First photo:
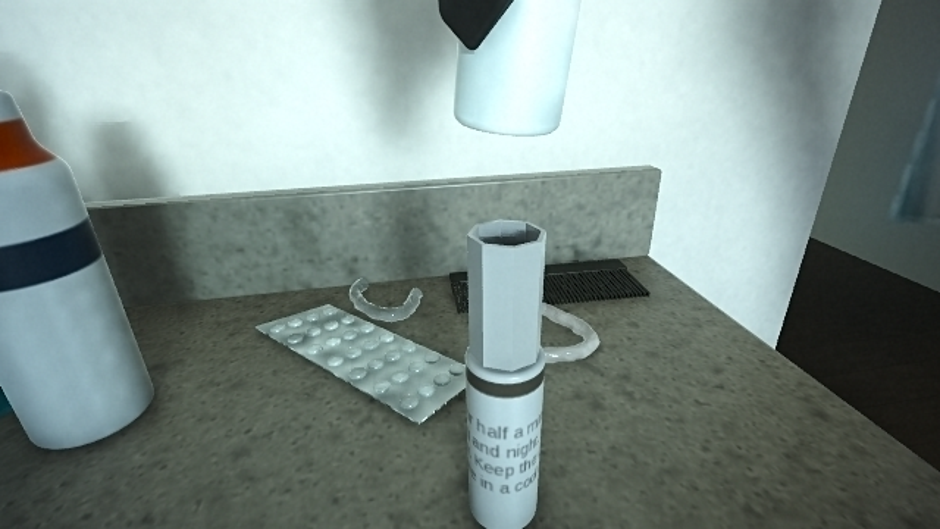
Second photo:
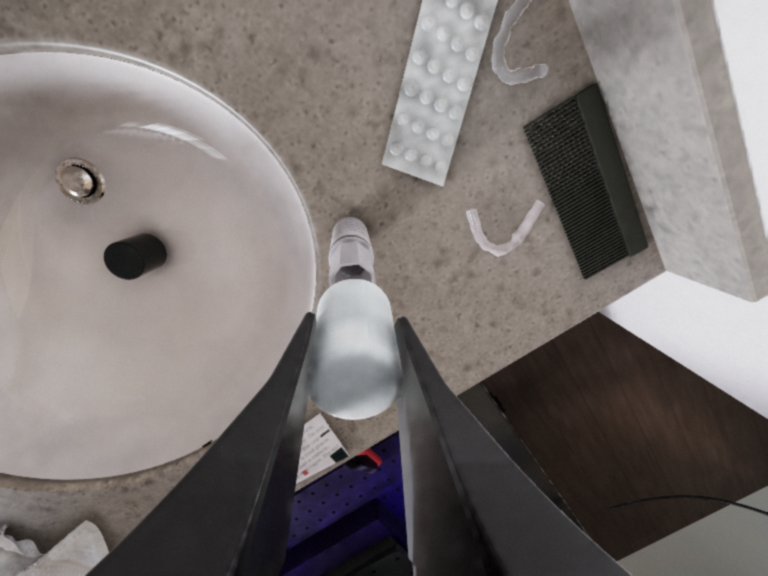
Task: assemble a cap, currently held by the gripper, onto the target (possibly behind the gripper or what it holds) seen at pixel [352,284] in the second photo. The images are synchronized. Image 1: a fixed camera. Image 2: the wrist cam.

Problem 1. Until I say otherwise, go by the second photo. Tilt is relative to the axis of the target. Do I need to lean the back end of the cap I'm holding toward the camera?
Yes.
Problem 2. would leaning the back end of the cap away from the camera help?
no
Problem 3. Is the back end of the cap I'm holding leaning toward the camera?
No.
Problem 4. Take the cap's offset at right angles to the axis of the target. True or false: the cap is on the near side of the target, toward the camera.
True
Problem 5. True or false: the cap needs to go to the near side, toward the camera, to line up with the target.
False
